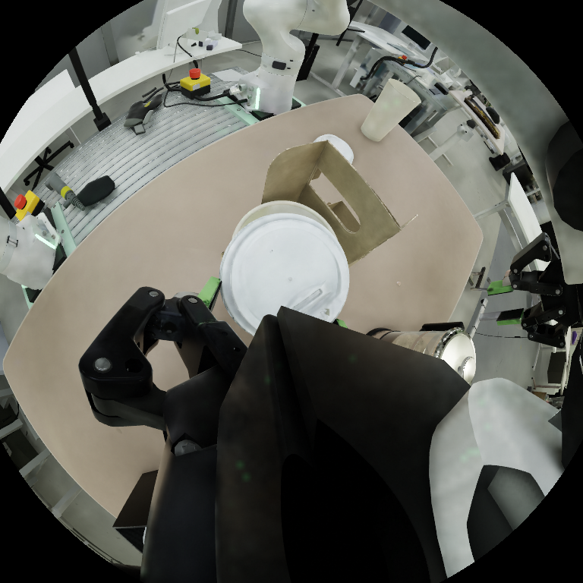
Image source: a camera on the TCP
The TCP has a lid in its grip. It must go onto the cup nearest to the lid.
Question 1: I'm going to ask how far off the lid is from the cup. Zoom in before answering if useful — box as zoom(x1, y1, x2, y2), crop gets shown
zoom(130, 130, 440, 440)
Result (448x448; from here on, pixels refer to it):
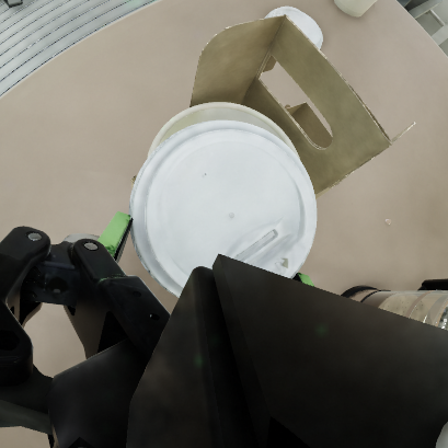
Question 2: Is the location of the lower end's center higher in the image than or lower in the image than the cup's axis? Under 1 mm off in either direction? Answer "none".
lower
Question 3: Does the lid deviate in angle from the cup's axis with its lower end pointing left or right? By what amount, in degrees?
0.3 degrees right
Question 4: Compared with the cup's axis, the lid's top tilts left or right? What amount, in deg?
0.3 degrees left
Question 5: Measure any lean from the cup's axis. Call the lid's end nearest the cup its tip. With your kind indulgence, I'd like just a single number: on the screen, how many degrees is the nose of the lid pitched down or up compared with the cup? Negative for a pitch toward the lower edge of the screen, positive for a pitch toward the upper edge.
+12.1°
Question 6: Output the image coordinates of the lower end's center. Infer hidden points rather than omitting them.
[226, 214]
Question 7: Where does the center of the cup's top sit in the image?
[230, 173]
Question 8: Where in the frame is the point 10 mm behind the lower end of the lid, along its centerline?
[231, 215]
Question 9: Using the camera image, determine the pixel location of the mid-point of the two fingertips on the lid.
[209, 253]
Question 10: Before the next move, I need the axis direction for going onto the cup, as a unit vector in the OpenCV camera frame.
[-0.24, 0.15, 0.96]
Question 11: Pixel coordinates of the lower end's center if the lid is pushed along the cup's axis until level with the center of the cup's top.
[222, 218]
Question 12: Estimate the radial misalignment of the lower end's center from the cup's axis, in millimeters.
25.0
